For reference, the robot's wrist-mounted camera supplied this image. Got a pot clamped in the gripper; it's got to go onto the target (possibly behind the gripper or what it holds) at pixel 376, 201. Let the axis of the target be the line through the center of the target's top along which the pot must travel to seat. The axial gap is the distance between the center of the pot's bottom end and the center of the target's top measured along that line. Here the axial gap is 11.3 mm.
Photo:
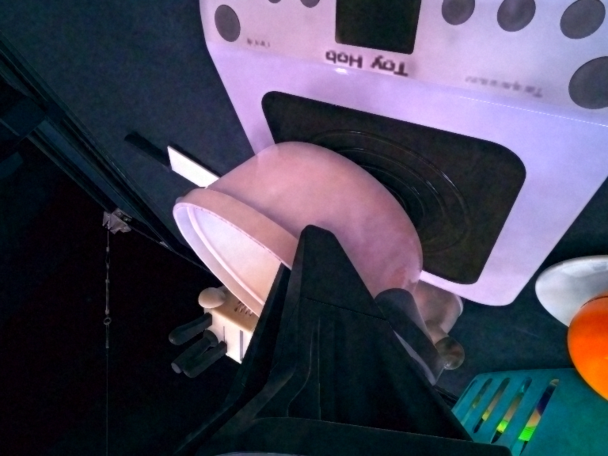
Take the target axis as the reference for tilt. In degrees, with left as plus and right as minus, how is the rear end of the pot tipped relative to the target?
+8°
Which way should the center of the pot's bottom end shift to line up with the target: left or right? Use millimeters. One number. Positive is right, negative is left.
12.8
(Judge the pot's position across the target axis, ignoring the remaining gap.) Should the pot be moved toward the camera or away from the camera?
toward the camera
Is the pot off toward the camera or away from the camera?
away from the camera
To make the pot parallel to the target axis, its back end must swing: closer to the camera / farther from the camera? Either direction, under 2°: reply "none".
Farther
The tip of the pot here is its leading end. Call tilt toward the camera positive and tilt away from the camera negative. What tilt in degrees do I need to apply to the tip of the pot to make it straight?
+3°
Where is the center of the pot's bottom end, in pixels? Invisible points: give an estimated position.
[338, 215]
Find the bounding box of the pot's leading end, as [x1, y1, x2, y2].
[270, 140, 422, 276]
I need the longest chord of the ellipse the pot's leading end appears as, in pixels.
184
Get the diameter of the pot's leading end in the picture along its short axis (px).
89
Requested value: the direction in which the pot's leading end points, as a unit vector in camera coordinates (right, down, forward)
[0.61, -0.69, 0.40]
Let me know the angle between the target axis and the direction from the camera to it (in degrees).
59
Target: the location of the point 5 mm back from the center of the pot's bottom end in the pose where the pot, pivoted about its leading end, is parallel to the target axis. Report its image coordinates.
[334, 222]
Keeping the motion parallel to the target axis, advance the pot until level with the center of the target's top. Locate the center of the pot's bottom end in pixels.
[348, 199]
